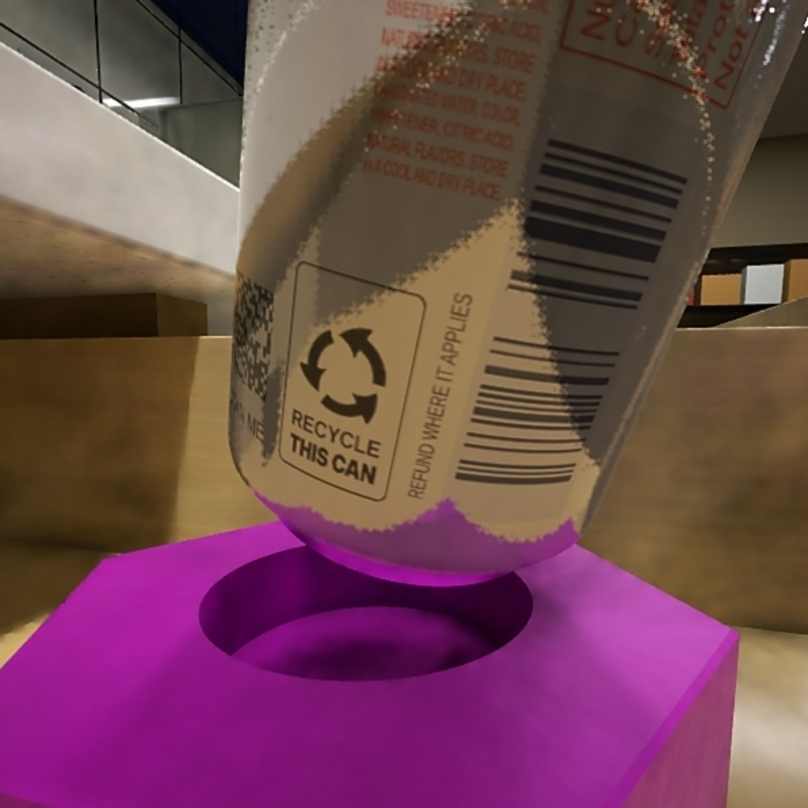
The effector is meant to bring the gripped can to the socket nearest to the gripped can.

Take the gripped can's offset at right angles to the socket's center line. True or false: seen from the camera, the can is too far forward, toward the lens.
True

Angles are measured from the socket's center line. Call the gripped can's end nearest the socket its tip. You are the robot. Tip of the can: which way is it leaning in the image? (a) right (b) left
b

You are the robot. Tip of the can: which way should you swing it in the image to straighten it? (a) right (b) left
a

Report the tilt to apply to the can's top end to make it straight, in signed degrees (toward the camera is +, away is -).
-20°

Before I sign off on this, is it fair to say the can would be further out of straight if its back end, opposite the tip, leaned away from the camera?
No

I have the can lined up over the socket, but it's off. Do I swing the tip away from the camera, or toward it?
Toward the camera.

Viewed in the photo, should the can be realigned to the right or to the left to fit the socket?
Left

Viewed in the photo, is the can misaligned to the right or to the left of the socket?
Right

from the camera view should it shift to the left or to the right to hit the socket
to the left
